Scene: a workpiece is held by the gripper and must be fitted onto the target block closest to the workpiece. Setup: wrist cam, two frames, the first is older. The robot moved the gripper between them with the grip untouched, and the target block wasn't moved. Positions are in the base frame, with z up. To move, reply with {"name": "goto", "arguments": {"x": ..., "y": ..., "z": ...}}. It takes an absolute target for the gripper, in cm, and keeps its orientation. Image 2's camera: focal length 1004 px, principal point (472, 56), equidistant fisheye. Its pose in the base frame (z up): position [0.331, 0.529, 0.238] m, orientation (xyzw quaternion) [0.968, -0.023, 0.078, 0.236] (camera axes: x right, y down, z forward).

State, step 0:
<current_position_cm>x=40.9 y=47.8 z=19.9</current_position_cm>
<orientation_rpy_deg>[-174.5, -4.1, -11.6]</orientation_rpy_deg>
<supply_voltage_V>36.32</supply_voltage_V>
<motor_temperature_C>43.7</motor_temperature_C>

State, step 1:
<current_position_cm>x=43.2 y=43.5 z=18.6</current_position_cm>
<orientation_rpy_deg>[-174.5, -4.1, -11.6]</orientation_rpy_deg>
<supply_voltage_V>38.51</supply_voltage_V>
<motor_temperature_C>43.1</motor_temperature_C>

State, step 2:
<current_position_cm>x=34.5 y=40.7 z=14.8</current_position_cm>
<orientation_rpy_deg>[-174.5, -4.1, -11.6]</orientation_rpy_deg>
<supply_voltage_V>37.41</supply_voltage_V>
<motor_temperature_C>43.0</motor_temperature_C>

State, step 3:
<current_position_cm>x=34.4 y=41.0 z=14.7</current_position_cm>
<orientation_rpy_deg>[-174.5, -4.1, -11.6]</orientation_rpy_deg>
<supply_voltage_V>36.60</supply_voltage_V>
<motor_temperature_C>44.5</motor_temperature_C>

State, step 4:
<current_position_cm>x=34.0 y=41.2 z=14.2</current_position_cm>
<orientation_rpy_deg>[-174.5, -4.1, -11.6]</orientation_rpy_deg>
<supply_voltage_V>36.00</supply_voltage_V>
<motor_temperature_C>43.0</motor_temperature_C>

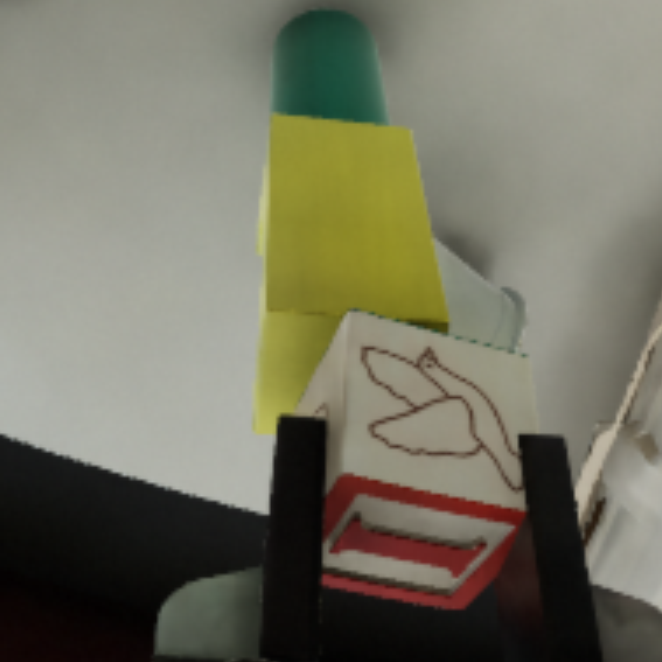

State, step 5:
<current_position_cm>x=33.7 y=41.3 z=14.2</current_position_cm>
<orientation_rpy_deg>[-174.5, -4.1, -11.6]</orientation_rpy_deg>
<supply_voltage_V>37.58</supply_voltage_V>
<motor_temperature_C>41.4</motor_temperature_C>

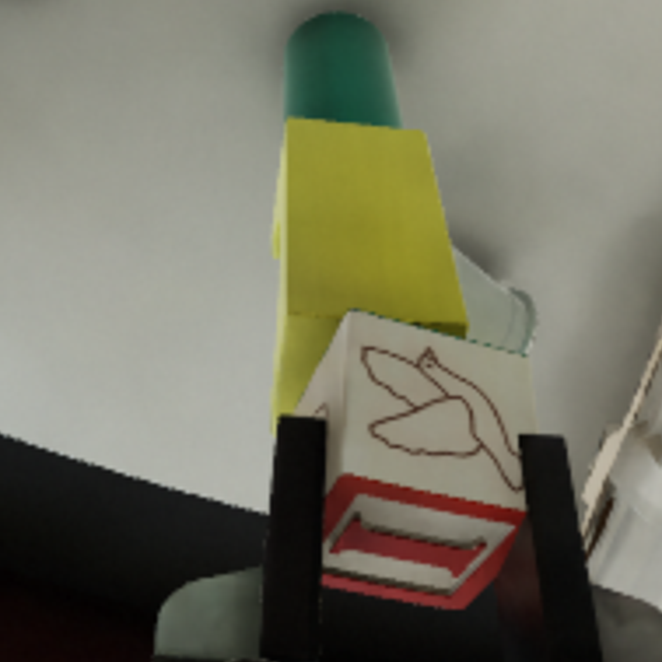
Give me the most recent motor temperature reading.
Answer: 41.4 C

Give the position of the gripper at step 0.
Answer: x=40.9 y=47.8 z=19.9

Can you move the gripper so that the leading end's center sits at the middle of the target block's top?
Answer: {"name": "goto", "arguments": {"x": 33.1, "y": 41.0, "z": 13.7}}
